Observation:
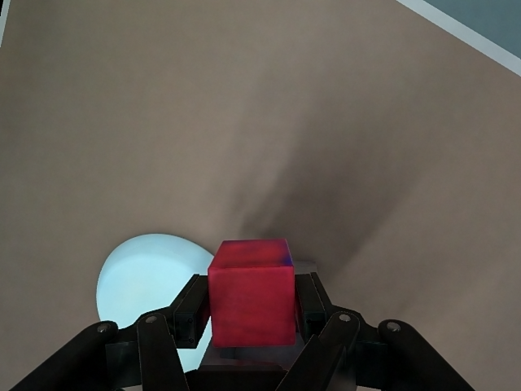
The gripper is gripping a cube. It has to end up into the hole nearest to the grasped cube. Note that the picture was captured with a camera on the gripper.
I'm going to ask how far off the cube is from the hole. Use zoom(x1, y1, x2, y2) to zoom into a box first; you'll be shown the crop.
zoom(130, 181, 340, 391)
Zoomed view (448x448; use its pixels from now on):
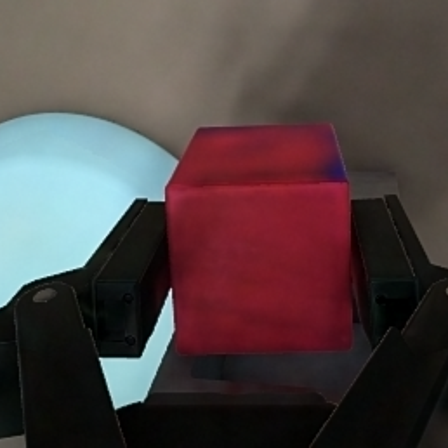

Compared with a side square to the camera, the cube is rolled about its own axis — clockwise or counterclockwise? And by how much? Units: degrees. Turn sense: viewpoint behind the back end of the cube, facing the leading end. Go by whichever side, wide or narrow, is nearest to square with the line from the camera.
Clockwise, 4 degrees

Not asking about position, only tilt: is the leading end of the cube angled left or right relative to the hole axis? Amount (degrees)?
Left, 1 degree

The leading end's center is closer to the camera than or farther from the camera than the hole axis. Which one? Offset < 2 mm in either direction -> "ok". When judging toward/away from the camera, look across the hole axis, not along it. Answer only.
ok

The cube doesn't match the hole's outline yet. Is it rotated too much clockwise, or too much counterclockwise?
It's rotated too much counterclockwise.

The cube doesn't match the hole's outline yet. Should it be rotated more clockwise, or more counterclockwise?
It should be rotated more clockwise.

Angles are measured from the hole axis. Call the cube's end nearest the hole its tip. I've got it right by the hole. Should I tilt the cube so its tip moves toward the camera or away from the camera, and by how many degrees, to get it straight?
Tip away from the camera, 5°

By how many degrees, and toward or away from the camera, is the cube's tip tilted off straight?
5 degrees, toward the camera.

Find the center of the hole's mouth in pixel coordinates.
(292, 310)

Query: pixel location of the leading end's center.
(267, 297)

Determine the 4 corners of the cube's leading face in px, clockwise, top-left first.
(204, 255), (336, 251), (353, 354), (175, 358)

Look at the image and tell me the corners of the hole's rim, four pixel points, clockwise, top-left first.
(232, 253), (372, 259), (379, 393), (188, 377)

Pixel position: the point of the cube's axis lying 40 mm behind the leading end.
(262, 178)

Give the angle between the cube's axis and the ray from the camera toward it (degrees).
55 degrees

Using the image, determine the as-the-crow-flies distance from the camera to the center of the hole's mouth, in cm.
19.0 cm

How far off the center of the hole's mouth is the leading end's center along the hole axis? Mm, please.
5.2 mm

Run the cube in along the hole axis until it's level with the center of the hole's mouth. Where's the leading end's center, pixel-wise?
(268, 310)
